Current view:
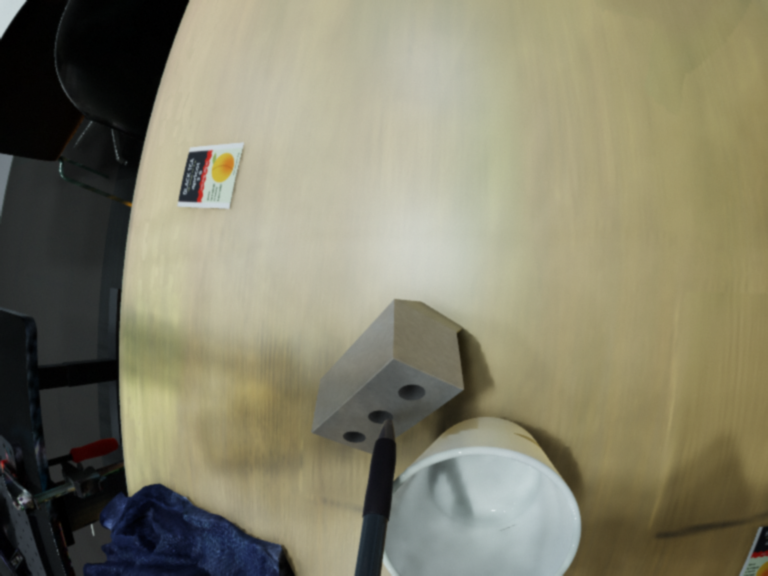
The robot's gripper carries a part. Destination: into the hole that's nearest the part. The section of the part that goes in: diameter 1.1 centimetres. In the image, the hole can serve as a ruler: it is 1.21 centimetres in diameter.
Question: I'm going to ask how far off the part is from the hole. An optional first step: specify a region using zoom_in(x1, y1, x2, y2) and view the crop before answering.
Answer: zoom_in(330, 390, 450, 510)
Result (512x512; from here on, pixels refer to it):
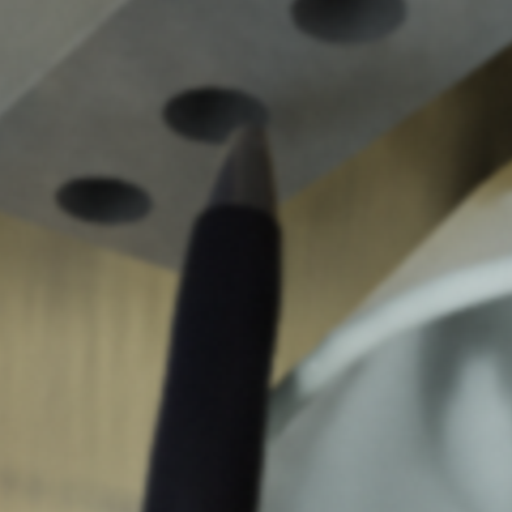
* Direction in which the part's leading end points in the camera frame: [0.11, -0.51, 0.86]
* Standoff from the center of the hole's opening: 1.3 mm
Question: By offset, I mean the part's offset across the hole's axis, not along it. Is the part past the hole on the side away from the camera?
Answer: Yes
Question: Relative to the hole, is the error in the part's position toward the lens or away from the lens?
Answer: Away from the lens
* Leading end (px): (250, 134)
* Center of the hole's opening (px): (216, 116)
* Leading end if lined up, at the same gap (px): (215, 125)
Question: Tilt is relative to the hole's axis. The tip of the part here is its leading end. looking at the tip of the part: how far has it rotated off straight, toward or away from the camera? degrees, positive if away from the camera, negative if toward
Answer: +8°
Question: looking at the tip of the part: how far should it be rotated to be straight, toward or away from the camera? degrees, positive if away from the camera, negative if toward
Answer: -8°
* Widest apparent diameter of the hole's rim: 107 px
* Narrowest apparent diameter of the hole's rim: 56 px
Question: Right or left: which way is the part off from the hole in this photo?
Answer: It's off to the right.
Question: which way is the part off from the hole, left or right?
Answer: right
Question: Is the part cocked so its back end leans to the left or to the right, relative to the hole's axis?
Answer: Left
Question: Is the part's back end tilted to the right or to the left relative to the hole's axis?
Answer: Left
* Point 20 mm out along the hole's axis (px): (209, 270)
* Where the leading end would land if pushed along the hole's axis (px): (250, 125)
